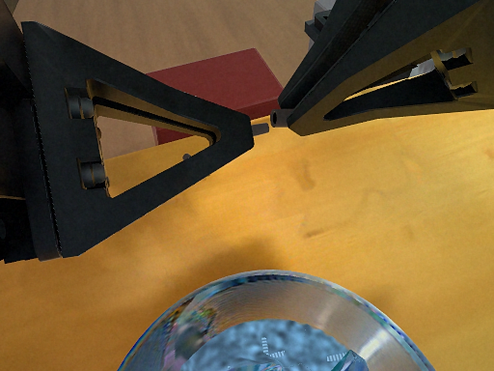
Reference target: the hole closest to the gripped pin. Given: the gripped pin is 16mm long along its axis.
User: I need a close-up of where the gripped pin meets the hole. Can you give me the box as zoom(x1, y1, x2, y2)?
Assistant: zoom(210, 70, 310, 170)
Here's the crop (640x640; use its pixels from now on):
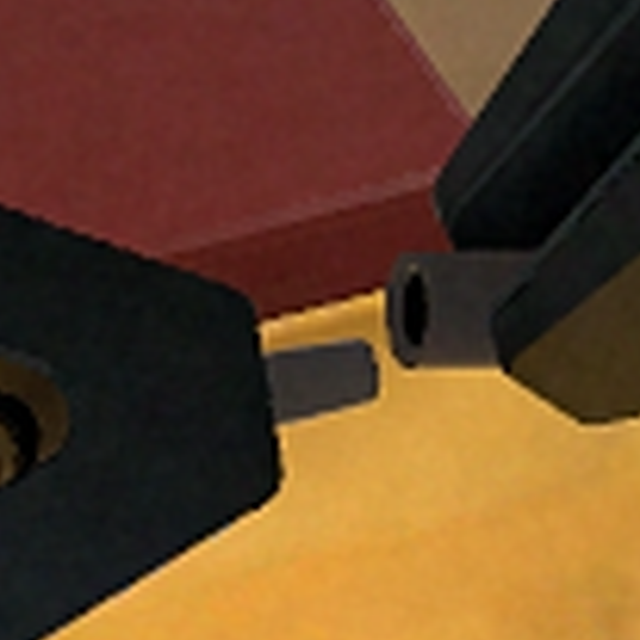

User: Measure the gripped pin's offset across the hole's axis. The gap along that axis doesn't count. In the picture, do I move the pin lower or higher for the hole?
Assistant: Move it higher in the picture.

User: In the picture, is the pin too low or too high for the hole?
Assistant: It's too low in the picture.

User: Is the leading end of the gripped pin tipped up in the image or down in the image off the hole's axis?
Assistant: Up

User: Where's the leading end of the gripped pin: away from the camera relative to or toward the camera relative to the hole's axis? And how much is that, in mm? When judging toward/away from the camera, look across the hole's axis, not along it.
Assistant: Toward, 1.4 mm
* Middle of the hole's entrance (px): (408,310)
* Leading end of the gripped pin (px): (366,370)
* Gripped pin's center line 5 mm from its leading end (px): (301,383)
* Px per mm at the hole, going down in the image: 14.2
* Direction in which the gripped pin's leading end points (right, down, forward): [0.92, -0.24, 0.31]
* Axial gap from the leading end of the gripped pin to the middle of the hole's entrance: 3.8 mm
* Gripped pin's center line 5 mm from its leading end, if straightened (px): (300,371)
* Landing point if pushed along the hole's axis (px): (416,369)
